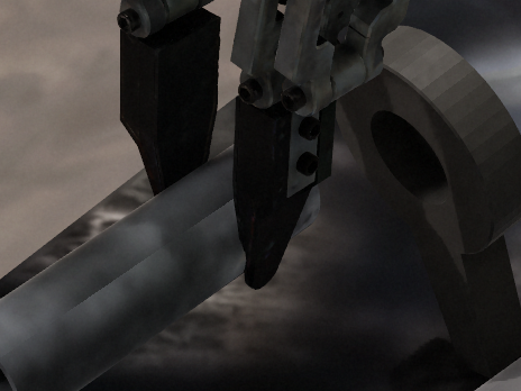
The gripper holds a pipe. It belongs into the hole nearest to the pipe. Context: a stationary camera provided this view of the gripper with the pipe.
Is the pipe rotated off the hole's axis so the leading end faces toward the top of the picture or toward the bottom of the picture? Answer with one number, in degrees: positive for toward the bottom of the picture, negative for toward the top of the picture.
1
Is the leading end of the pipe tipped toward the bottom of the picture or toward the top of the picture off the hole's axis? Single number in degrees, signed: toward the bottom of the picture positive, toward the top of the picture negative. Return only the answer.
1
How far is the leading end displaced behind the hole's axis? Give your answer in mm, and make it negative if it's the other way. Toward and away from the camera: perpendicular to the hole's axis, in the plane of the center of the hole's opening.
4
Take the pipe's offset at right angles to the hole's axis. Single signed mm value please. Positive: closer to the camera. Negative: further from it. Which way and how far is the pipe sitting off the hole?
-4
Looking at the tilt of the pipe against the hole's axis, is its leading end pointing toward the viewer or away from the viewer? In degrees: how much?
away, 14 degrees
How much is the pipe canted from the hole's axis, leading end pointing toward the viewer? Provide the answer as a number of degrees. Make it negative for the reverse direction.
-14
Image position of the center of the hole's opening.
(409, 157)
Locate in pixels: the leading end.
(279, 179)
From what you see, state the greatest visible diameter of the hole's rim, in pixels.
113 px
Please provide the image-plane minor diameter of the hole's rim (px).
47 px
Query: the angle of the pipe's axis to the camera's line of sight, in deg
54 degrees
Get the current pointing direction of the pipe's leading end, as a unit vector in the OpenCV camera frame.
[0.66, -0.46, 0.60]
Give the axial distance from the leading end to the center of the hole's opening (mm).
29 mm
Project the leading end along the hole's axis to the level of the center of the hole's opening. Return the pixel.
(368, 114)
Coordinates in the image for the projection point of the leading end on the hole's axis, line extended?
(321, 224)
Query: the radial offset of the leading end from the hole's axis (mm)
15 mm
